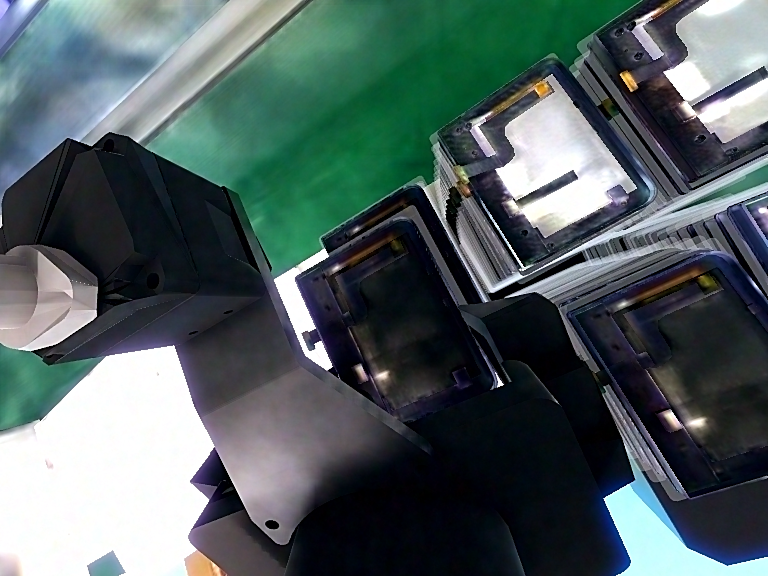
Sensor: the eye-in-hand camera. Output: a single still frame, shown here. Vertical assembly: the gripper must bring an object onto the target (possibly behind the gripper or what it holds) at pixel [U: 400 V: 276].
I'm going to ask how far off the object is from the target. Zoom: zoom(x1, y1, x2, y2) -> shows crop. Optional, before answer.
zoom(110, 166, 520, 576)
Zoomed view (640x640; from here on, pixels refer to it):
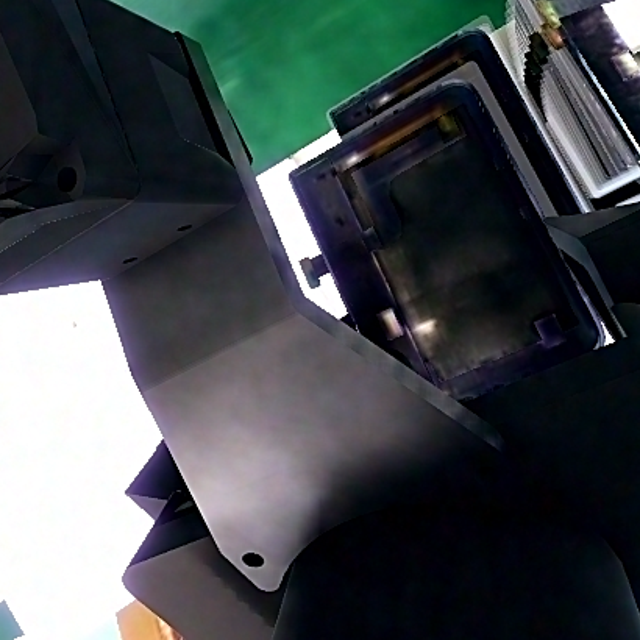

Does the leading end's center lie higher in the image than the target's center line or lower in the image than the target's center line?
lower

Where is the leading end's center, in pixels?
[438, 251]

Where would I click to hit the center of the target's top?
[453, 172]

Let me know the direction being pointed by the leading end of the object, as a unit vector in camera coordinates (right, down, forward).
[0.24, 0.03, 0.97]

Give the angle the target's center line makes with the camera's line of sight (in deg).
11 degrees

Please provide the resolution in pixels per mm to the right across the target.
2.0

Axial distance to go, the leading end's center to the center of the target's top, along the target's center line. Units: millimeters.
Unclear when looking along the axis: about 9 to 30 mm. A side view would settle it.

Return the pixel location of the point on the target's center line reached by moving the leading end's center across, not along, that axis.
[441, 168]

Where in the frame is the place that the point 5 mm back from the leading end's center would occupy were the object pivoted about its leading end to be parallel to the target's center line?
[435, 252]

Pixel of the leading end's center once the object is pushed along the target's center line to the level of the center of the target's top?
[450, 245]
